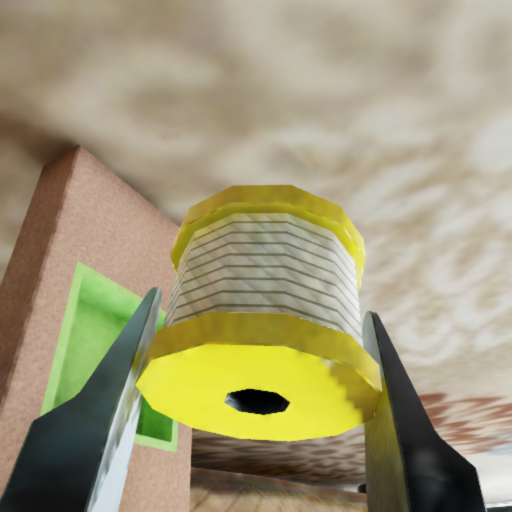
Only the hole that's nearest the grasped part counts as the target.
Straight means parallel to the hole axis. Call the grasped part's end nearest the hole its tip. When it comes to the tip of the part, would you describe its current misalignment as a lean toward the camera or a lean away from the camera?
Away
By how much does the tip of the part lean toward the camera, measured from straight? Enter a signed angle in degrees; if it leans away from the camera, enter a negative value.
-5°
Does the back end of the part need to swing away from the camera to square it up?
Yes
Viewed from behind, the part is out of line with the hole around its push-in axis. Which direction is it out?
Clockwise
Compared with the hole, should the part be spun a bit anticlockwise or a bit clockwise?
anticlockwise
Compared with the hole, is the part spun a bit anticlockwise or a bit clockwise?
clockwise
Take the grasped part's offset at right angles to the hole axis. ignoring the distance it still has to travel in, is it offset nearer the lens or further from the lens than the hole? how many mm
nearer the lens, 12.1 mm
